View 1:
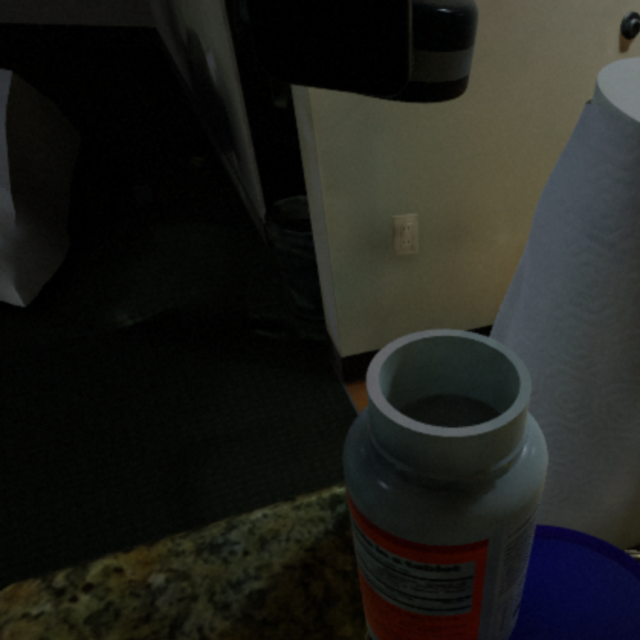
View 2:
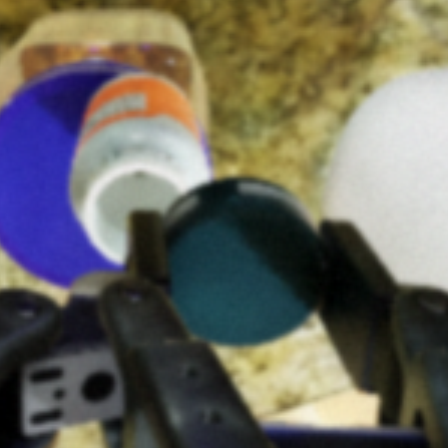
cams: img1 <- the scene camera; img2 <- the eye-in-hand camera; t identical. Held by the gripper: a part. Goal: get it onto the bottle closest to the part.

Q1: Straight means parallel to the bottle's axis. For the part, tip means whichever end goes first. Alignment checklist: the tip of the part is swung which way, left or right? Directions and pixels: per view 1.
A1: left

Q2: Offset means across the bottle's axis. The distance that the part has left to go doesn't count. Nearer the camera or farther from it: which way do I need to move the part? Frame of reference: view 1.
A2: Nearer the camera.

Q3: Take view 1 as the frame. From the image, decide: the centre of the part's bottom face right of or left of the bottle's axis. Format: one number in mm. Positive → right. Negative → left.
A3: -16.3

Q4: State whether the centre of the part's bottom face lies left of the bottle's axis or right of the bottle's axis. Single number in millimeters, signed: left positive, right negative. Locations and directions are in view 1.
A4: 16.3
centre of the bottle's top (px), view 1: (451, 378)
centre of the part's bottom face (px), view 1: (358, 56)
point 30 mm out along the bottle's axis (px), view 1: (454, 259)
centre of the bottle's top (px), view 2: (140, 216)
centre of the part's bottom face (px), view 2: (234, 247)
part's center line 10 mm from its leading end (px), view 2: (240, 272)
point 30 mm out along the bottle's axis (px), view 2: (140, 260)
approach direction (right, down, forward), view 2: [0.06, -0.29, 0.95]
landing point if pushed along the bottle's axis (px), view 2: (212, 166)
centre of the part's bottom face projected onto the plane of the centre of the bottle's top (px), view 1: (377, 314)

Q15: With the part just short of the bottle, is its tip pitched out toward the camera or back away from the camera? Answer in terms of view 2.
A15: Out toward the camera

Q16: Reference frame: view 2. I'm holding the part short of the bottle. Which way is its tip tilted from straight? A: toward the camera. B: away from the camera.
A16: A
